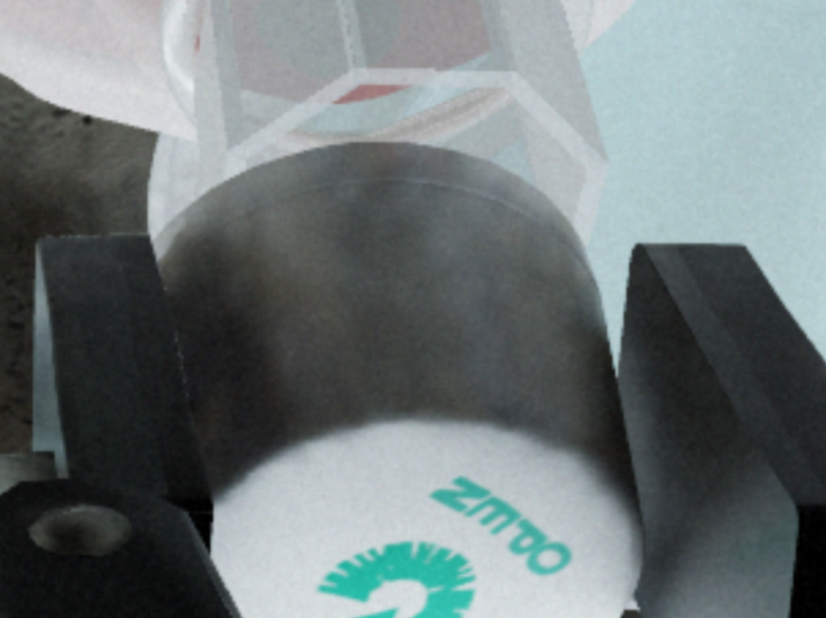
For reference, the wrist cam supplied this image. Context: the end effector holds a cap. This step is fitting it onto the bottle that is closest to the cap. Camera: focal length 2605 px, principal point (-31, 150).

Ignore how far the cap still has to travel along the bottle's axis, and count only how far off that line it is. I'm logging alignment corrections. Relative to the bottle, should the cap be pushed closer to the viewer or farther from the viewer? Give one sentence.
It should be pushed closer to the viewer.
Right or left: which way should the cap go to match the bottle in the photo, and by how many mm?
Right, 5 mm
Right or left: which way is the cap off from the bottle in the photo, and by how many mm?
Left, 5 mm
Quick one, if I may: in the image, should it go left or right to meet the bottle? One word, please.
right
